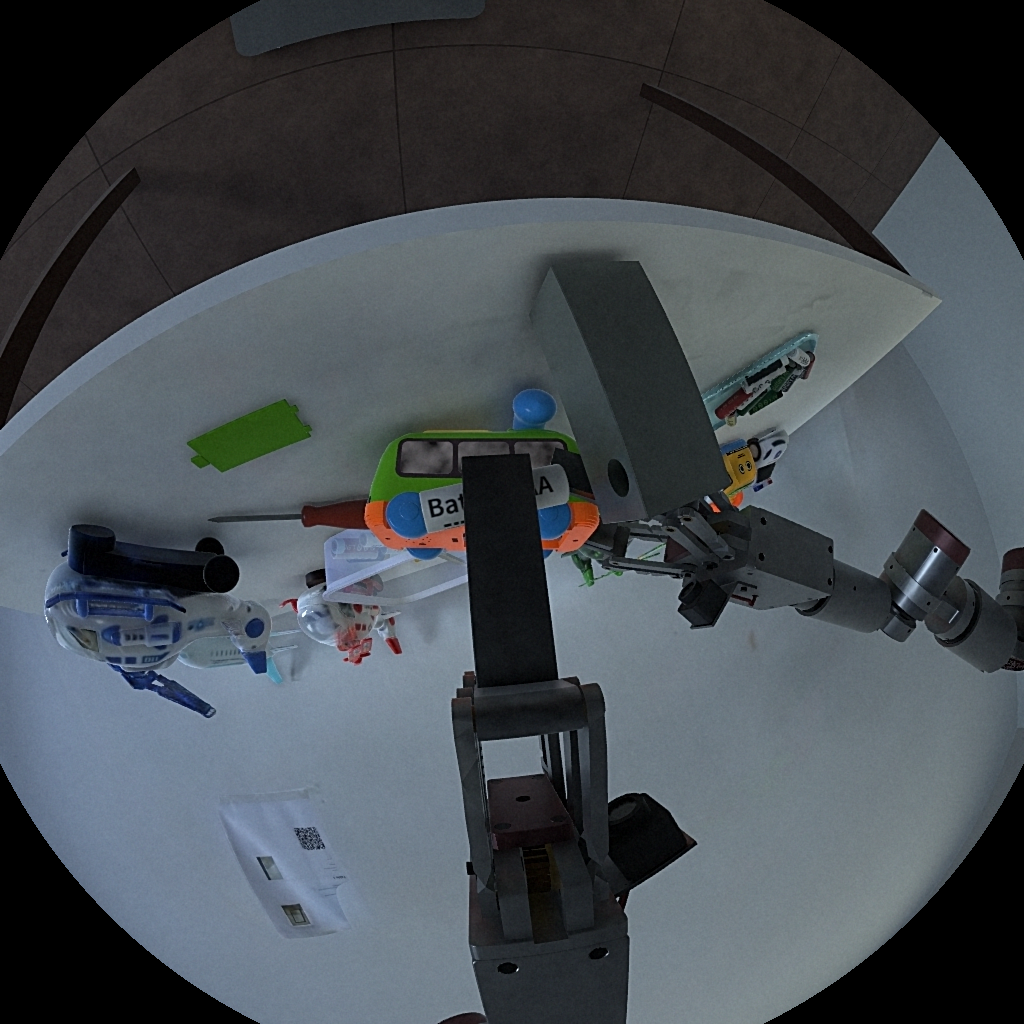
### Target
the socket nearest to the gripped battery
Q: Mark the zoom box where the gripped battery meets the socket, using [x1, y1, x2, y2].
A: [370, 350, 690, 670]
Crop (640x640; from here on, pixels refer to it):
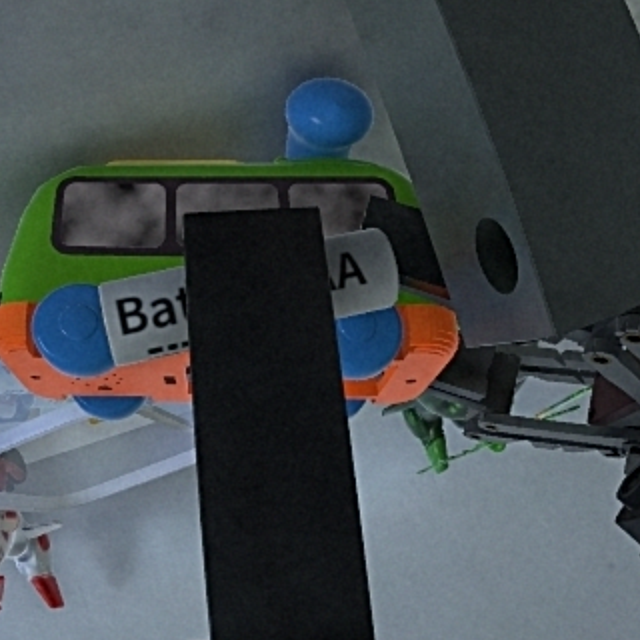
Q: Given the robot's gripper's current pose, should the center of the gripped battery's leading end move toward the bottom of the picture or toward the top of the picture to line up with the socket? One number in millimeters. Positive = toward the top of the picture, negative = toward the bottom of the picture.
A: -4.1
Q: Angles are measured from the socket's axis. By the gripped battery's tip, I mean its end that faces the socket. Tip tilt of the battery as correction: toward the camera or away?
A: As correction, the tip should be tilted 2° away from the camera.
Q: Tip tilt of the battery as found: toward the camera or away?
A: As found, the tip is tilted 2° toward the camera.
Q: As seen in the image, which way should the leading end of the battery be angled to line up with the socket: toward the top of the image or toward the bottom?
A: top
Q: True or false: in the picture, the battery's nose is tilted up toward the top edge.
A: False
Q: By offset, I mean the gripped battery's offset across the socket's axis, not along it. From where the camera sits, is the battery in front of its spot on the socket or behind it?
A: in front
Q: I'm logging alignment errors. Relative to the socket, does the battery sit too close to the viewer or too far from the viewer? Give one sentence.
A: It sits too close to the viewer.
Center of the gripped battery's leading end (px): x=391, y=265
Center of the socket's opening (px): x=495, y=256
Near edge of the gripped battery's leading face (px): x=403, y=261
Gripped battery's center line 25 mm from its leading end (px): x=252, y=294
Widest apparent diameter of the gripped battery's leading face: 77 px
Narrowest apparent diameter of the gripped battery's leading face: 24 px
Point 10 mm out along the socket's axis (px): x=450, y=270
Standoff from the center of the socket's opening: 21.7 mm
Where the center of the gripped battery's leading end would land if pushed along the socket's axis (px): x=495, y=233
